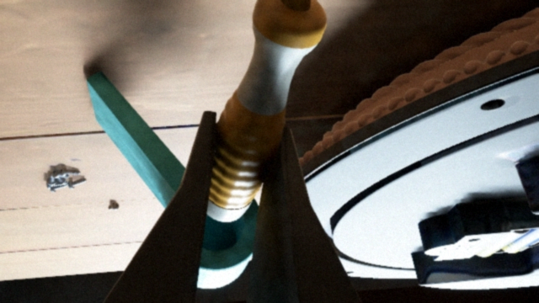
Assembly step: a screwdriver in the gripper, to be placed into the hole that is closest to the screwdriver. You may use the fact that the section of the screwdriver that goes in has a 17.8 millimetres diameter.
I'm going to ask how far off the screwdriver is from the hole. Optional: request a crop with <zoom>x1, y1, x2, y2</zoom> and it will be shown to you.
<zoom>90, 43, 350, 303</zoom>
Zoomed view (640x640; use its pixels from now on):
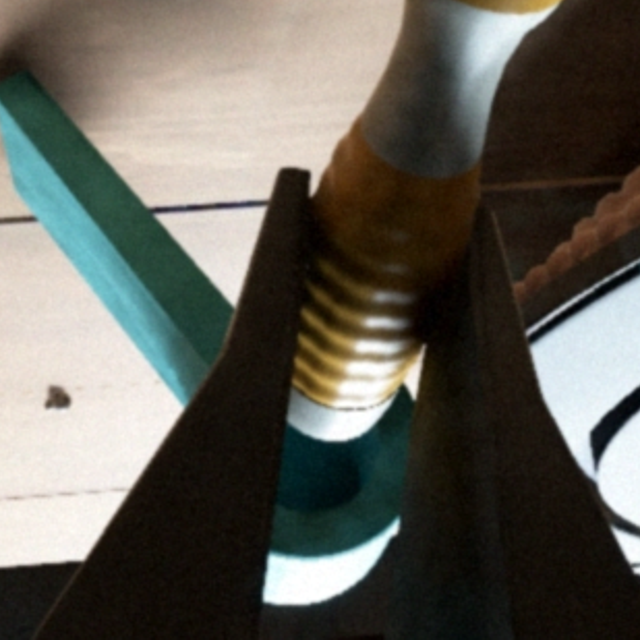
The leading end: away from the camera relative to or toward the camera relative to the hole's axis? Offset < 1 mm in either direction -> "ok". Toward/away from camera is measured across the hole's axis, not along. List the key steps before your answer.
Leading end at (324, 405), hole at (309, 442)
Gap along the axis ≈ 9.6 mm
Pushed straight in, it lands at (317, 427)
Its miss has a component of 16.6 px away from the camera
Scale that way ≈ 7.3 px/mm
Offset = 16.6 / 7.3 = 2.3 mm
So: away
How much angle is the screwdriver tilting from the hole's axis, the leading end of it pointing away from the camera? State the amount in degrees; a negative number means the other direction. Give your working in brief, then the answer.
If it were straight, the screwdriver would be seen about 18° from end-on
It's seen about 38° from end-on
Its back end leans 38 - 18 = 20° away from the camera, so its leading end points toward the camera
So: -20
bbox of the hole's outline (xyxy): [238, 375, 379, 511]
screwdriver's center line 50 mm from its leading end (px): (426, 119)
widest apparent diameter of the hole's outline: 143 px
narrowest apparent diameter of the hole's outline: 136 px
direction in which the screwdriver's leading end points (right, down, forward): [-0.27, 0.65, 0.71]
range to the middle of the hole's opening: 19.3 cm
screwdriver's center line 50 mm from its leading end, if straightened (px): (369, 246)
